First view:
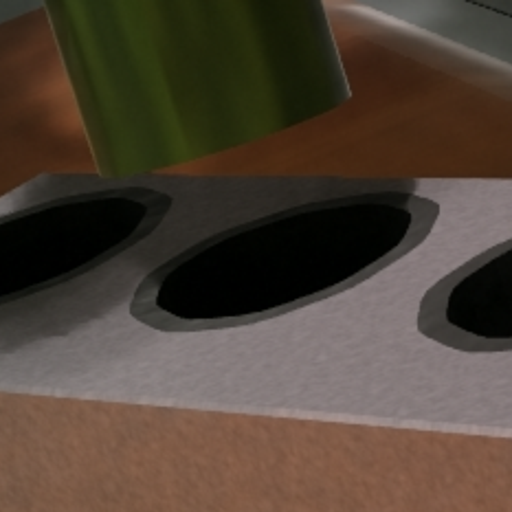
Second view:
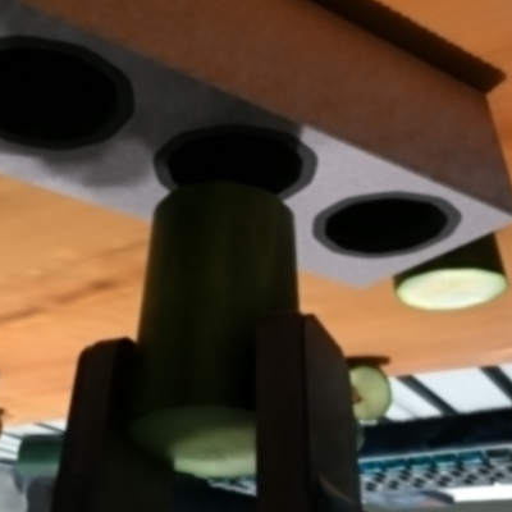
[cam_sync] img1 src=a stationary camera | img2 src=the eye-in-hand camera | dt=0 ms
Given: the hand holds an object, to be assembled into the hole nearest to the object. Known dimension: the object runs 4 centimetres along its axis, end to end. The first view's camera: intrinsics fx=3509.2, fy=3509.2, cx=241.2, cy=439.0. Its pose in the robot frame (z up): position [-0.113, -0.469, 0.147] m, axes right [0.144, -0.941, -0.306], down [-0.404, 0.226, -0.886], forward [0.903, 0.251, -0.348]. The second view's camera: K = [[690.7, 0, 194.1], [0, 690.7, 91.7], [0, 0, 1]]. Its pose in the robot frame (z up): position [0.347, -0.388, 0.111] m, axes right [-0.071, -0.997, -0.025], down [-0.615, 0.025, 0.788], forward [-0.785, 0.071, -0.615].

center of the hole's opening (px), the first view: [282, 260]
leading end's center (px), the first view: [223, 136]
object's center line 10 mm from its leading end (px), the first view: [194, 43]
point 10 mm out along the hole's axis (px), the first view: [252, 172]
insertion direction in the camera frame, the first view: [0.31, 0.89, 0.35]
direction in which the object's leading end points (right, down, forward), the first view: [0.30, 0.94, 0.18]
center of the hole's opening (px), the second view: [234, 170]
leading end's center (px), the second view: [223, 226]
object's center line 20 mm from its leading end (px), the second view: [219, 322]
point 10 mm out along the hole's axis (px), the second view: [235, 214]
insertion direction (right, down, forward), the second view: [0.02, -0.79, 0.61]
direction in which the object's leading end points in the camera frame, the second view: [0.06, -0.67, 0.74]
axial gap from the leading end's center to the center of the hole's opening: 13.8 mm
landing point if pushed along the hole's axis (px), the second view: [223, 165]
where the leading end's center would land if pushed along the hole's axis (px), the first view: [264, 257]
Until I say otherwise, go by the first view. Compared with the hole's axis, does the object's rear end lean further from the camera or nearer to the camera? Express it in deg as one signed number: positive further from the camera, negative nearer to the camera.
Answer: +10
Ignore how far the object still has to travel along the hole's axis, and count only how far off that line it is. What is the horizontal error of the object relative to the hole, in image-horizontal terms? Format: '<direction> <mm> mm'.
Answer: left 1.7 mm
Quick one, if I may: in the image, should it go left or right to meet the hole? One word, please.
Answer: right
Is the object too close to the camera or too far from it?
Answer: Too far
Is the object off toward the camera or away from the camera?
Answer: away from the camera
